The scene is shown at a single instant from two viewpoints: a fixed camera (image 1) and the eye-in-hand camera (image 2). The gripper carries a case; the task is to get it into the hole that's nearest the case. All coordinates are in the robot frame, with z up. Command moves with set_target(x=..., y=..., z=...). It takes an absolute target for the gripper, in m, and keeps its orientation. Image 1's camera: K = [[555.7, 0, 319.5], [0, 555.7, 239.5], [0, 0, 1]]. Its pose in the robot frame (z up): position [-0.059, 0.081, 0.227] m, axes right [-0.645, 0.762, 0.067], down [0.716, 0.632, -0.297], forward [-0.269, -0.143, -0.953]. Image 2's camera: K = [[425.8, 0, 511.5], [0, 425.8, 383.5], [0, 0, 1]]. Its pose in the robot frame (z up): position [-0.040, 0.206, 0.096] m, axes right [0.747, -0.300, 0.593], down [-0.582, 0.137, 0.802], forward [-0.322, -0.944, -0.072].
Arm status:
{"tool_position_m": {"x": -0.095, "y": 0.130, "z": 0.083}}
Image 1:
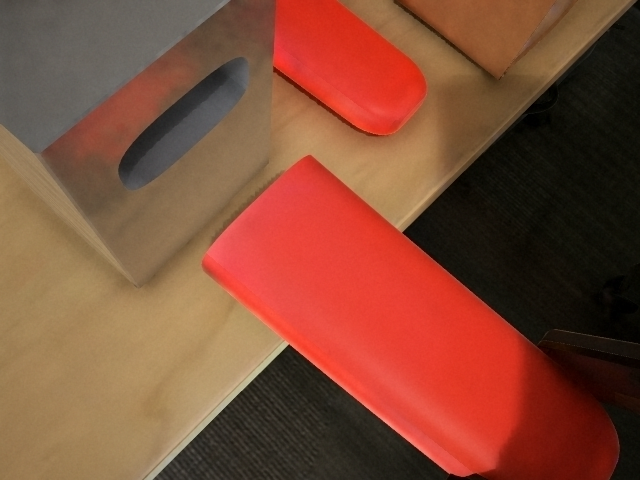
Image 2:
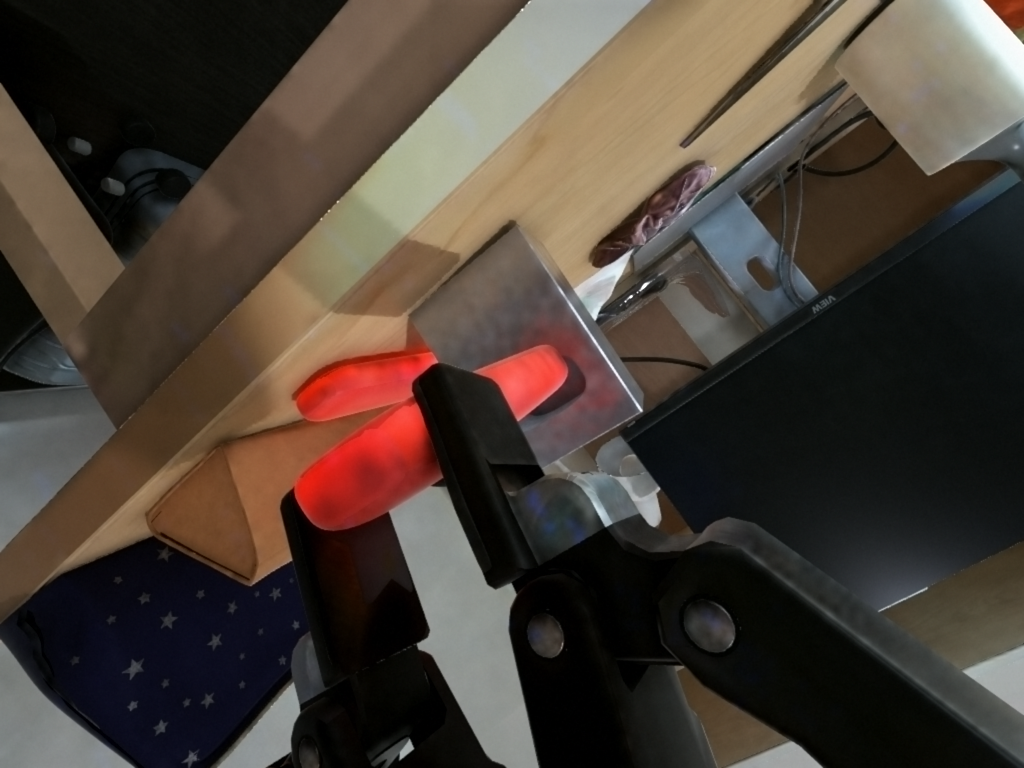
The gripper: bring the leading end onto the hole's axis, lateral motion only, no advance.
set_target(x=-0.099, y=0.130, z=0.090)
